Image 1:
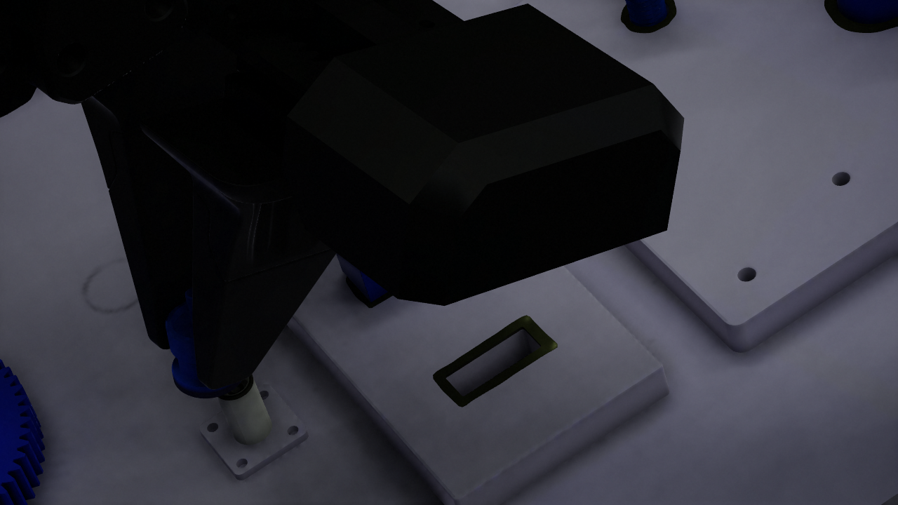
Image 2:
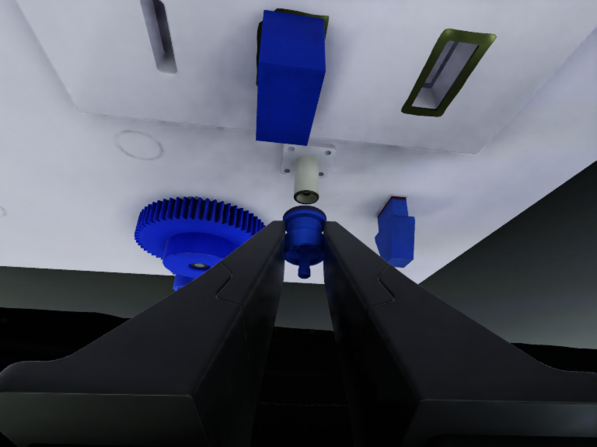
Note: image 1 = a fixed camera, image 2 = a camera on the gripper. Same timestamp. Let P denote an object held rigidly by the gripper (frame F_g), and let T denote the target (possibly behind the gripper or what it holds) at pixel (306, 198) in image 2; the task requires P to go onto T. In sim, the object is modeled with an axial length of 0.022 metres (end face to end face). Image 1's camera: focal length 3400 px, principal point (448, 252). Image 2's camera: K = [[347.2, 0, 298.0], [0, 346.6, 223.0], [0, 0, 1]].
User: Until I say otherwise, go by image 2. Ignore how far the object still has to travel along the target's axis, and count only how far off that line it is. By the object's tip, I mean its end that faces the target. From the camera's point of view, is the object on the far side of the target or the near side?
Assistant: The far side
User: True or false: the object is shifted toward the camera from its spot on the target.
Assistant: False
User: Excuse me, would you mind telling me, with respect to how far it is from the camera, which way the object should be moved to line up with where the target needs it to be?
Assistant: Nearer the camera
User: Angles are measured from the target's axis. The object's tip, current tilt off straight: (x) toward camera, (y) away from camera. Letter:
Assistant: y
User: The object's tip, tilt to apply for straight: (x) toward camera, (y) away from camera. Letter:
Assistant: x
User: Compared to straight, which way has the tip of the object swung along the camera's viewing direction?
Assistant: Away from the camera
